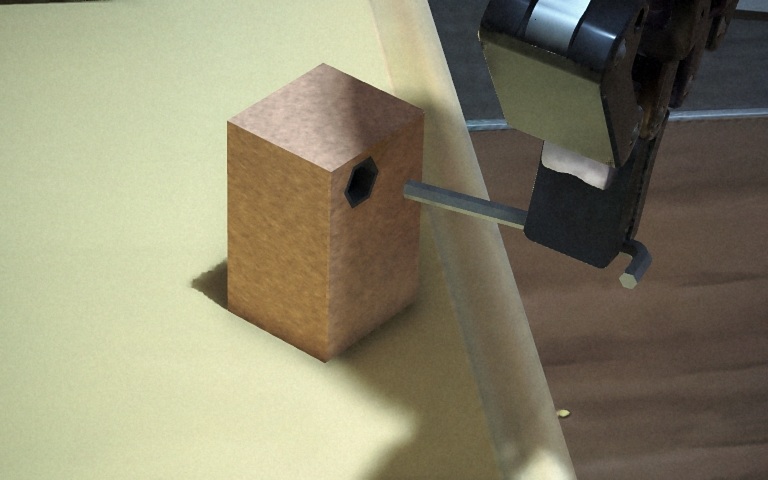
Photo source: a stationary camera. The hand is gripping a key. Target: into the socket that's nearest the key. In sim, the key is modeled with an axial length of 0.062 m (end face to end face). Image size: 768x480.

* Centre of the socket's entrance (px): (361, 182)
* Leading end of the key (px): (406, 188)
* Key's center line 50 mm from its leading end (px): (606, 242)
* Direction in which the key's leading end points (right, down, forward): [-0.90, -0.25, 0.35]
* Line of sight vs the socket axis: 58 degrees
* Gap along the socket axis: 13 mm
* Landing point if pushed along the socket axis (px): (362, 166)
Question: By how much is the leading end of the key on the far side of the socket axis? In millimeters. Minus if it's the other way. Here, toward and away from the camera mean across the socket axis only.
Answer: -3
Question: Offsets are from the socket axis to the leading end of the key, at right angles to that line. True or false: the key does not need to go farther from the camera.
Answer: False
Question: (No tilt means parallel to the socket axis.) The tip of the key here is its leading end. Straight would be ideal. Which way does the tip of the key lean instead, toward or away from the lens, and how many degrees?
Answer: Toward the lens, 10°
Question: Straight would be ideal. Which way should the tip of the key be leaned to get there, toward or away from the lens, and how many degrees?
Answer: Away from the lens, 10°
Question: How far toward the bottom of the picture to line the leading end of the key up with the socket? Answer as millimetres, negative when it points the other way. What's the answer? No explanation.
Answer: 3
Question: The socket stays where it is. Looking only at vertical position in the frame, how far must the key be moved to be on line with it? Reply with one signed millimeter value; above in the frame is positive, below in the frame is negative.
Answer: -3 mm
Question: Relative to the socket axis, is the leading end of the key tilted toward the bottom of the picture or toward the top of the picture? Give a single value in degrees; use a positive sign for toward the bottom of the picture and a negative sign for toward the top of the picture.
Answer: 10
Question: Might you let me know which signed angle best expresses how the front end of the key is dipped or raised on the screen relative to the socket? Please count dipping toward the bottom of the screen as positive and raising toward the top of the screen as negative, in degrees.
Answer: +10°
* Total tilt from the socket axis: 14 degrees
